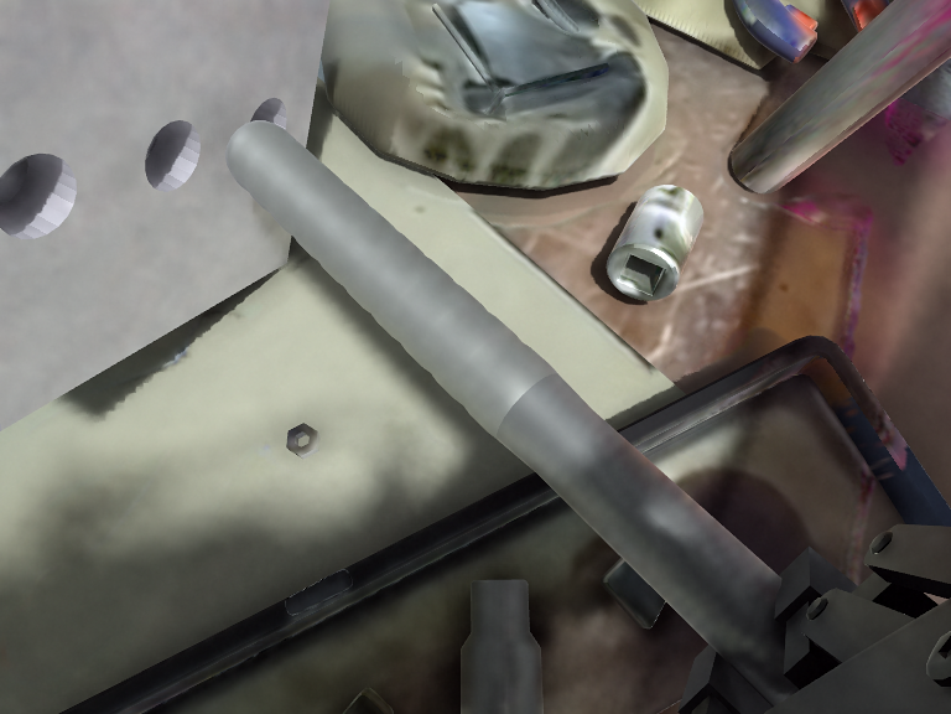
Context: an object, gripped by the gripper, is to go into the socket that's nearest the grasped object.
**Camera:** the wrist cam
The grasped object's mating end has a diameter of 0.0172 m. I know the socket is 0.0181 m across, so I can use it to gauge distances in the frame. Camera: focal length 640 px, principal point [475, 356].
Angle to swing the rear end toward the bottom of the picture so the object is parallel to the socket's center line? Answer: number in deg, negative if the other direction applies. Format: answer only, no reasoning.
-13
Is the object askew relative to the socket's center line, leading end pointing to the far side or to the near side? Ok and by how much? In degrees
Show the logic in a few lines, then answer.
If it were straight, the object would be seen about 58° from end-on
It's seen about 41° from end-on
Its rear end leans 58 - 41 = 17° to the near side, so its leading end points to the far side
Answer: far side, 17°
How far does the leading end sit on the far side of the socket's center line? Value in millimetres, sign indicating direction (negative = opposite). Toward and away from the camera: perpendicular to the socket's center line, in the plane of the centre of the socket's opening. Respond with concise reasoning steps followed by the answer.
Leading end at [252, 147], socket at [173, 156]
Gap along the axis ≈ 15.6 mm
Pushed straight in, it lands at [200, 121]
Its miss has a component of 10.4 px to the far side
Scale that way ≈ 2.74 px/mm
Offset = 10.4 / 2.74 = 3.8 mm
Answer: 3.8
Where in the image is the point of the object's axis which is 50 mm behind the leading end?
[376, 264]
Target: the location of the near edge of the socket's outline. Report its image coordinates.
[149, 145]
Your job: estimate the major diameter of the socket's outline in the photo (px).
74 px
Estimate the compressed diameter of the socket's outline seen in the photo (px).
50 px
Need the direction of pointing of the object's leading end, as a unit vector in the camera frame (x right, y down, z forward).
[-0.67, -0.63, 0.39]
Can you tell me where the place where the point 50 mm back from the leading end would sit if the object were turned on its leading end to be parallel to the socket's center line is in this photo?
[428, 236]
